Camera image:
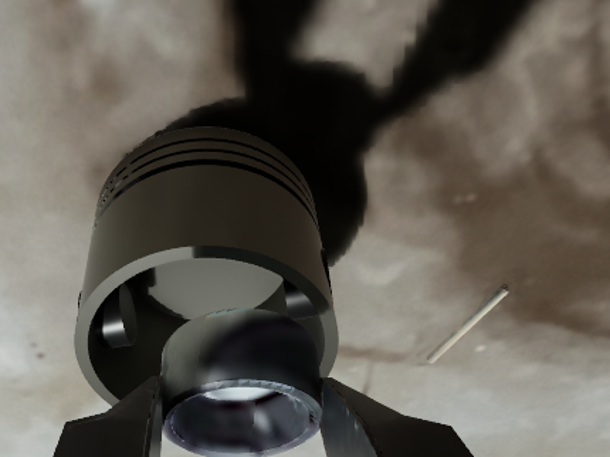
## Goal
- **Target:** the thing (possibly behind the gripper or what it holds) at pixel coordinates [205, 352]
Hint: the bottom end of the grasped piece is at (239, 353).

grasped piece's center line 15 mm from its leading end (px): (242, 422)
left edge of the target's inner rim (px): (88, 355)
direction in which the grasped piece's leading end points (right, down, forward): [0.01, -0.84, 0.54]
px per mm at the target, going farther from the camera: 3.0
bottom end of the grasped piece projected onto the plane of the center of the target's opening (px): (235, 282)
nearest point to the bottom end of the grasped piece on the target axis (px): (205, 422)
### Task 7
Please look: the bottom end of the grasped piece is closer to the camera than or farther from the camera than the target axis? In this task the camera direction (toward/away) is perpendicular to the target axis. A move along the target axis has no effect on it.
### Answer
closer
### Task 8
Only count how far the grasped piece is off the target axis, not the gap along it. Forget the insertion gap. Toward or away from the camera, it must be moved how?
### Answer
Away from the camera
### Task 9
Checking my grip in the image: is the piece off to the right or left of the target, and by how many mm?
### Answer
Right, 7.1 mm
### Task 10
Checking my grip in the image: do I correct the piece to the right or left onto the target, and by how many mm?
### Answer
Left, 7.1 mm
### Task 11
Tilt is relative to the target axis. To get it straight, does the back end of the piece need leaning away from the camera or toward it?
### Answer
Toward the camera
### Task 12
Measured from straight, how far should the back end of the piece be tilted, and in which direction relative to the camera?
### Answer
11°, toward the camera
